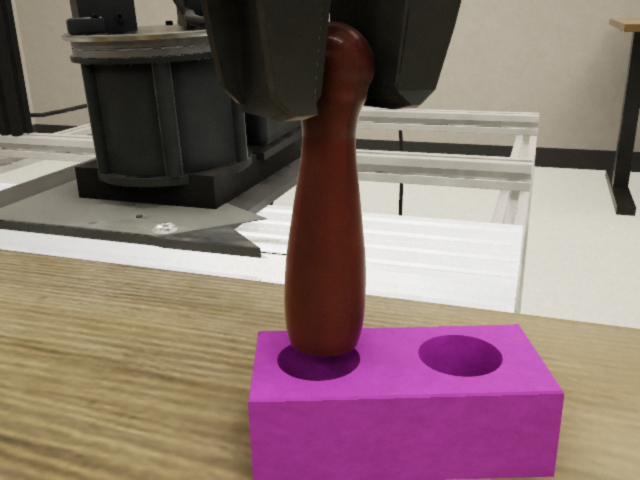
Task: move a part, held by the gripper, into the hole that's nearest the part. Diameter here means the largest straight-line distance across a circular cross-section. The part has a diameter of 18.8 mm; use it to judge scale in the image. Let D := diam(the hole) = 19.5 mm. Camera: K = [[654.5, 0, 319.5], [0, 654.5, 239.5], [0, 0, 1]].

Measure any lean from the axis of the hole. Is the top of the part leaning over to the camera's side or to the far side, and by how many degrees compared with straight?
To the far side, 2 degrees.

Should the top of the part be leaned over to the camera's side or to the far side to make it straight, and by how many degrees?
To the camera's side, 2 degrees.

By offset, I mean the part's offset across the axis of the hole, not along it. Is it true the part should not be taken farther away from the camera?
Yes

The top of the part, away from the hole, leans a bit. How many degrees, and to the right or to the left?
2° to the right

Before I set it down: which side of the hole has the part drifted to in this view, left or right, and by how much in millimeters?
Right, 1.2 millimeters
